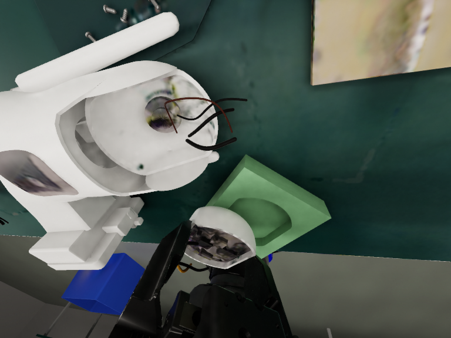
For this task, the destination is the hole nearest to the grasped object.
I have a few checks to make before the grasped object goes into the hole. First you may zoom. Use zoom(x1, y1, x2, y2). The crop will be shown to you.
zoom(100, 88, 350, 338)
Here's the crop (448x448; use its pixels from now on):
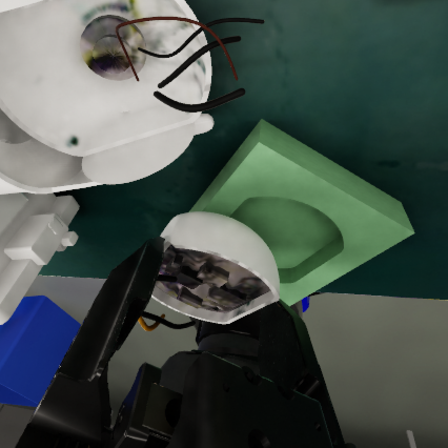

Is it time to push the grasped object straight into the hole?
Not yet. Swing the grasped object's back end 3 deg right and 4 deg to the near side, pivoting on its leading end. Shift the grasped object 35 mm right. Then slide it straight in.
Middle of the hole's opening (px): [272, 245]
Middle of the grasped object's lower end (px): [215, 243]
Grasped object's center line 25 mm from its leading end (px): [204, 283]
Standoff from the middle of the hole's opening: 6 mm
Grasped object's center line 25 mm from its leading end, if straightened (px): [206, 282]
